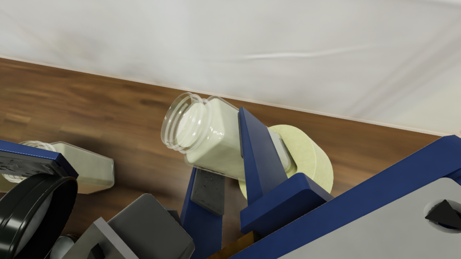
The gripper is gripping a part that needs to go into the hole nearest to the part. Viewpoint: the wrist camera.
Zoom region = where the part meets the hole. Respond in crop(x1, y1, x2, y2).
crop(160, 69, 350, 259)
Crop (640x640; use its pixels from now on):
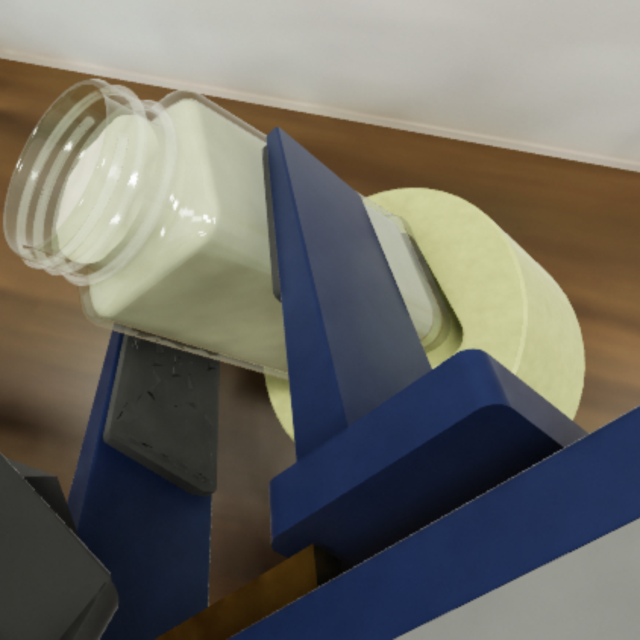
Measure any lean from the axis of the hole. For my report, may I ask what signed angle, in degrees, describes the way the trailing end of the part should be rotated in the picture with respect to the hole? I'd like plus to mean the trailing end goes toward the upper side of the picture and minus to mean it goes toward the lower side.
+4.3°
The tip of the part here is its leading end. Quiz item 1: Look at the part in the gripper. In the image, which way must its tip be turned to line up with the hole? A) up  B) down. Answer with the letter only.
B
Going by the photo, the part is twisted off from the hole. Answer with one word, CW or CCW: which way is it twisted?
CW
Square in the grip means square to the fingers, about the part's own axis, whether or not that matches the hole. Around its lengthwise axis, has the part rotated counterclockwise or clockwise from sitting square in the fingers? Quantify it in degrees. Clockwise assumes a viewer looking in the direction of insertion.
clockwise, 6.8 deg
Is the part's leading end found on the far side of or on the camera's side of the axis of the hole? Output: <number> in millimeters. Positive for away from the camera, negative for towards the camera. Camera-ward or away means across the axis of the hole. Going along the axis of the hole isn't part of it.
-0.1
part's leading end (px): x=366, y=304
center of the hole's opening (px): x=375, y=320
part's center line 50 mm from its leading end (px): x=241, y=248
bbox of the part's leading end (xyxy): [295, 207, 458, 405]
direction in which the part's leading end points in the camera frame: [0.70, 0.35, 0.62]
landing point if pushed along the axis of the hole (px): x=380, y=312
